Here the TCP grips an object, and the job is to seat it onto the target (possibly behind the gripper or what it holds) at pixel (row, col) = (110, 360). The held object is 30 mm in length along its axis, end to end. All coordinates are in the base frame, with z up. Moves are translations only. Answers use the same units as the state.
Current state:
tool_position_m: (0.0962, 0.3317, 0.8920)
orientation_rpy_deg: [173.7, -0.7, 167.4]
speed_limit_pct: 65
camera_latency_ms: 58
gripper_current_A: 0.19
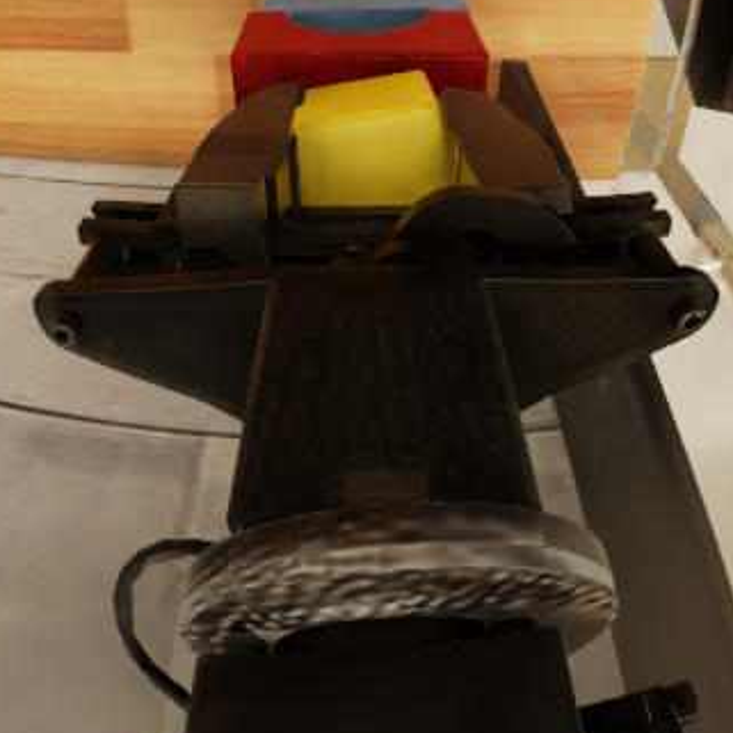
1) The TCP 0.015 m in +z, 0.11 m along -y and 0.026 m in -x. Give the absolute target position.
(0.0702, 0.2217, 0.9070)
